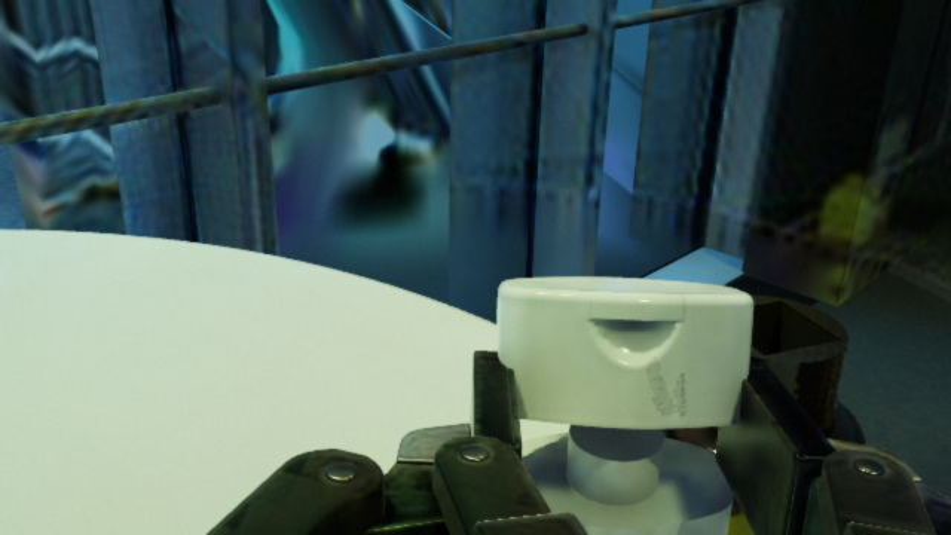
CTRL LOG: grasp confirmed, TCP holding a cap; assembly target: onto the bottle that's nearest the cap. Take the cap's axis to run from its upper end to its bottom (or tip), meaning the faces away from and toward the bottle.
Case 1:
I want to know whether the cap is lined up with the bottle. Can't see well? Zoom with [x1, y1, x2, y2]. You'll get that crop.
[370, 105, 800, 535]
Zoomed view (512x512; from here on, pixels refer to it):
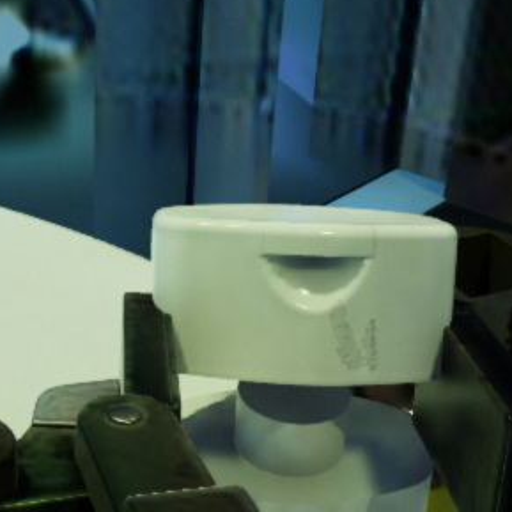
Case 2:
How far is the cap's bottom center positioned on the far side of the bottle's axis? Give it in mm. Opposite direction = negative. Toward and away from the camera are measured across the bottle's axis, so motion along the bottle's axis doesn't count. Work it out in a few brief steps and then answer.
Bottom at [295, 360], bottle at [293, 388]
Gap along the axis ≈ 5.6 mm
Pushed straight on, it lands at [292, 389]
Its miss has a component of 1.1 px toward the camera
Scale that way ≈ 3.58 px/mm
Offset = 1.1 / 3.58 = 0.3 mm
Answer: -0.3
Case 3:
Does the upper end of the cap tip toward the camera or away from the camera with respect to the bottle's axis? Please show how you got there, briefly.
If it were straight, the cap would be seen about 57° from end-on
It's seen about 76° from end-on
Its upper end leans 76 - 57 = 19° away from the camera, so its bottom points toward the camera
Answer: Away
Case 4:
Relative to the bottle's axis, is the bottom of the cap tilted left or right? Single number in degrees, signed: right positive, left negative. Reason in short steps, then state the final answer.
Bottom at [295, 360]
20 mm back along its center line: [300, 235]
If it were straight, that would be at [305, 248]
The difference has a component of 5.6 px left
At about 6.59 px/mm, that's 5.6 / 6.59 = 0.8 mm
Its upper end leans asin(0.8 / 20) = 2° that way, so its bottom points right
Answer: 2
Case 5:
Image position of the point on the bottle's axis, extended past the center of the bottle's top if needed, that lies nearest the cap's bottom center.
[296, 359]
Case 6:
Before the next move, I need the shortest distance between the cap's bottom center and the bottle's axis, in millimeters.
0.4 mm
